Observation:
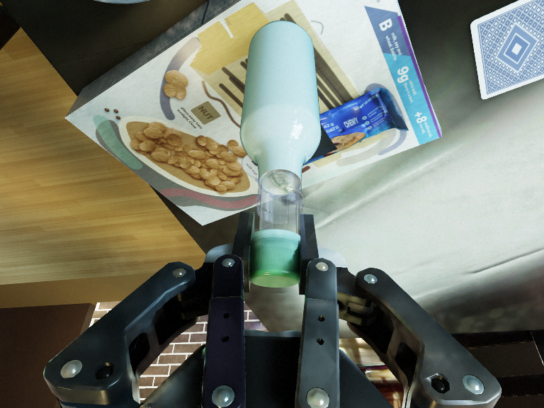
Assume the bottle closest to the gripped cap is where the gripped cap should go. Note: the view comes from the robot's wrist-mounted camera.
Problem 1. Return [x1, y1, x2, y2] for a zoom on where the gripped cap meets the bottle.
[210, 200, 320, 310]
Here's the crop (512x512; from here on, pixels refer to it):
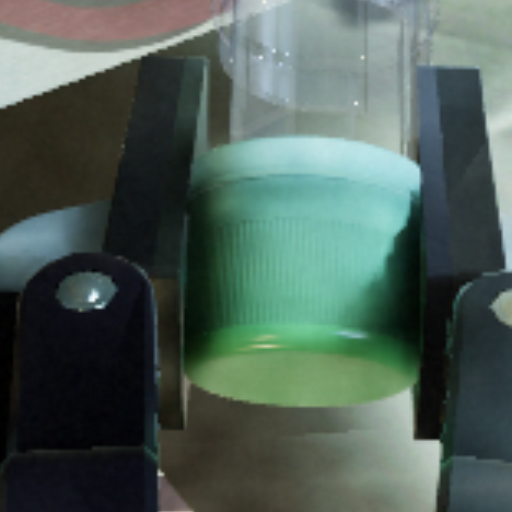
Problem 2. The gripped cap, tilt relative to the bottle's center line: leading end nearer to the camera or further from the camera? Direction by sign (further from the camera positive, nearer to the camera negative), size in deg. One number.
-10
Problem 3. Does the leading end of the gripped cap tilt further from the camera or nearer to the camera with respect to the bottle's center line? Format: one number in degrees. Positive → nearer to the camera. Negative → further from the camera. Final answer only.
10
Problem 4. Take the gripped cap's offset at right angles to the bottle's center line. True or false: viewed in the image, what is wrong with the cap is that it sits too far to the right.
False
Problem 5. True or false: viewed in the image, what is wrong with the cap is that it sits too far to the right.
False
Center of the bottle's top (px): (323, 157)
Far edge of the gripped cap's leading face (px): (305, 224)
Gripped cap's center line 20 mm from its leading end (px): (299, 373)
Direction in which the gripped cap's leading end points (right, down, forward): [0.03, -0.89, 0.45]
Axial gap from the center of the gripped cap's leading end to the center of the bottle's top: 2.6 mm
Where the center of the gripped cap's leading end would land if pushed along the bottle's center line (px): (306, 161)
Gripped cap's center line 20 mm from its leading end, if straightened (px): (301, 361)
